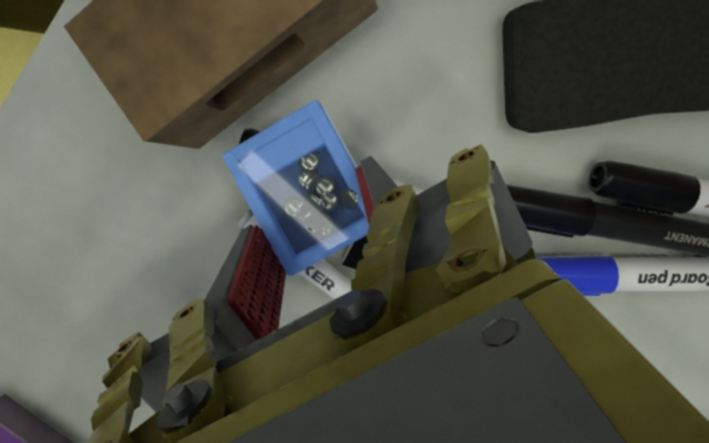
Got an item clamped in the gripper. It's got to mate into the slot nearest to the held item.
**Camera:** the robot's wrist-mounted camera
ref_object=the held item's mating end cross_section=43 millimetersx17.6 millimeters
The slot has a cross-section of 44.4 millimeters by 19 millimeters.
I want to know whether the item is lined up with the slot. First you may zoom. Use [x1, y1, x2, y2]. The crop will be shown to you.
[130, 0, 500, 370]
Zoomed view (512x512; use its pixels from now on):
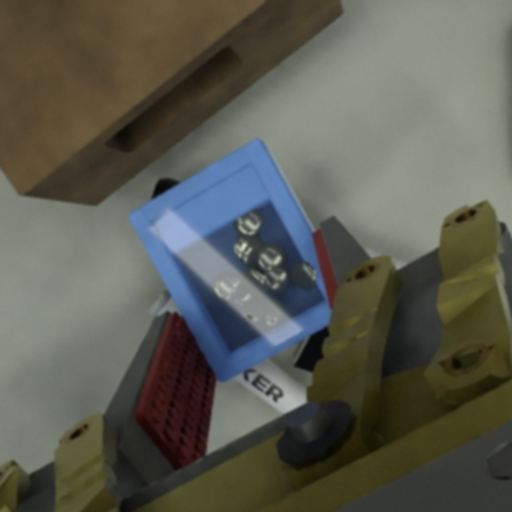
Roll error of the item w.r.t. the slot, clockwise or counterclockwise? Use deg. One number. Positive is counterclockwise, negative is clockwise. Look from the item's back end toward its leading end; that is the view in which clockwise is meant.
-3
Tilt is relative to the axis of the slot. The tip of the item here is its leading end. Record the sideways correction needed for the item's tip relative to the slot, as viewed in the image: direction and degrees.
Left, 6°
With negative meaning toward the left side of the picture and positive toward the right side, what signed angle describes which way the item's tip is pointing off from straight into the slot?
+6°
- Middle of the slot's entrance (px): [175, 102]
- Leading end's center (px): [199, 179]
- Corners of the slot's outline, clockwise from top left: [101, 144], [228, 44], [244, 63], [129, 154]
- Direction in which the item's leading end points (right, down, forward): [-0.48, -0.88, 0.02]
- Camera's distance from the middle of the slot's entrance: 20.7 cm
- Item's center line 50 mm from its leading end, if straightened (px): [299, 323]
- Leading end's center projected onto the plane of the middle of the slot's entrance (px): [154, 116]
